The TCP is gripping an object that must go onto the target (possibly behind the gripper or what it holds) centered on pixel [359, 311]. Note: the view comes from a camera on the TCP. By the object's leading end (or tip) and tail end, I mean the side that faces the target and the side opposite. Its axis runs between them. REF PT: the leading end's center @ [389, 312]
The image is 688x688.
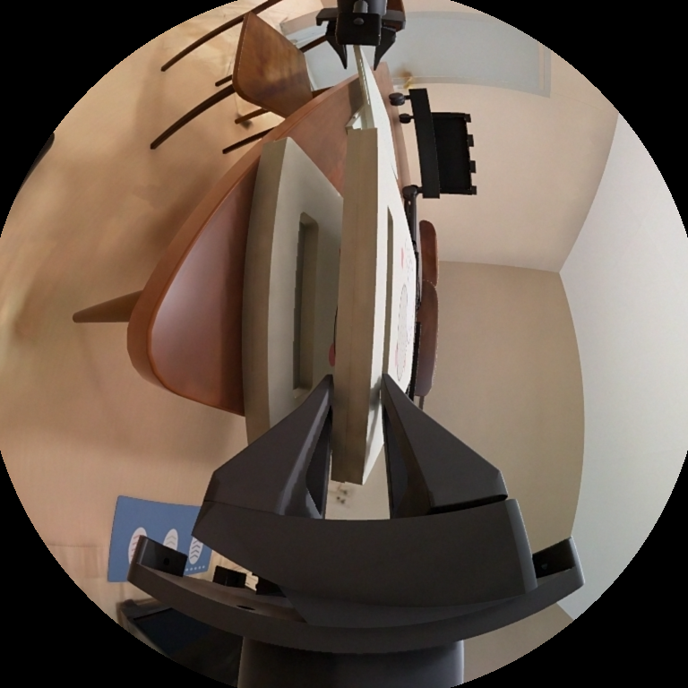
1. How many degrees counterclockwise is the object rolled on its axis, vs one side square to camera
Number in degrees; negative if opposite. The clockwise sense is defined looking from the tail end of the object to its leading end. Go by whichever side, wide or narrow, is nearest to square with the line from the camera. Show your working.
Across its leading end, its midline runs from [383, 403] to [391, 225]
Square to the camera, that would run from [384, 401] to [390, 223]
So it's rolled about 4° clockwise
So: -4

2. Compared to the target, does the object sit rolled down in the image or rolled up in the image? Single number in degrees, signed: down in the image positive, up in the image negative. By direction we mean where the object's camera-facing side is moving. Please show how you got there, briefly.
Across its leading end, its midline runs from [383, 403] to [391, 225]
Matched to the target, that would run from [384, 402] to [391, 224]
So it's rolled about 2° up in the image
So: -2

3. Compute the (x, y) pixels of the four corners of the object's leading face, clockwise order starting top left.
[347, 129], [405, 261], [399, 378], [330, 480]

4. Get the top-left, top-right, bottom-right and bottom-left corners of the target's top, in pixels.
[288, 132], [387, 257], [382, 375], [275, 480]

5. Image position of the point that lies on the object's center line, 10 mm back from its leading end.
[400, 313]

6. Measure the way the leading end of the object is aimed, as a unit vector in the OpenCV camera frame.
[-0.94, -0.07, 0.33]

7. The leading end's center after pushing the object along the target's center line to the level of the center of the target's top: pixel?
[362, 311]
